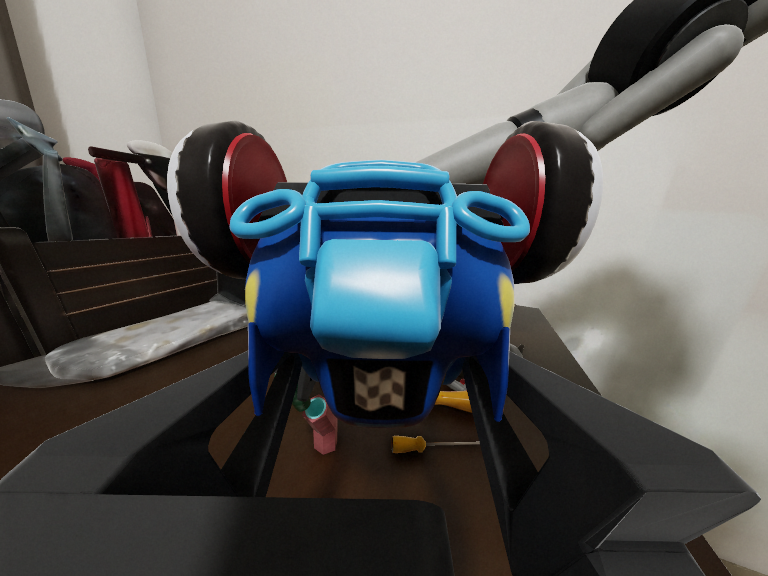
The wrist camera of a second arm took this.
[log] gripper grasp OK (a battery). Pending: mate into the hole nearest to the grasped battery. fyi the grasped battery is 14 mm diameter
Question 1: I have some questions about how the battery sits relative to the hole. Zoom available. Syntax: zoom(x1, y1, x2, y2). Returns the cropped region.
zoom(250, 360, 350, 460)
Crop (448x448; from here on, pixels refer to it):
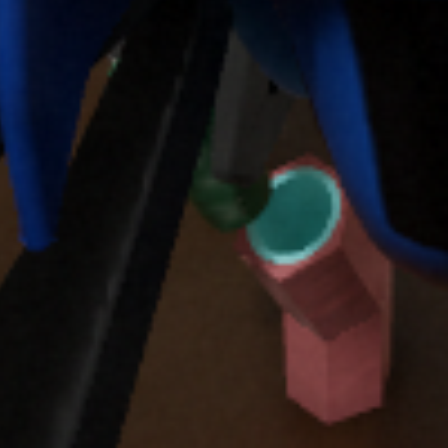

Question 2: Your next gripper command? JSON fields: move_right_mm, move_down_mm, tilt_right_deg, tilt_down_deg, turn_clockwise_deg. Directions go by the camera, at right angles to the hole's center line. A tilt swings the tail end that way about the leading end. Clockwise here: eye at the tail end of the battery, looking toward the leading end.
{"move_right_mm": 3.1, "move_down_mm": -6.3, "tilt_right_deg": -1, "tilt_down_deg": 0, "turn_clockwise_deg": 0}
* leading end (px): (237, 195)
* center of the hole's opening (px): (294, 214)
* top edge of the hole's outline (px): (302, 175)
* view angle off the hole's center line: 29.5 degrees
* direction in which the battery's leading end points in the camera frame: [0.08, 0.75, 0.66]
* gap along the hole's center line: 0.0243 m
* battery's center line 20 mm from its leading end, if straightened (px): (203, 149)
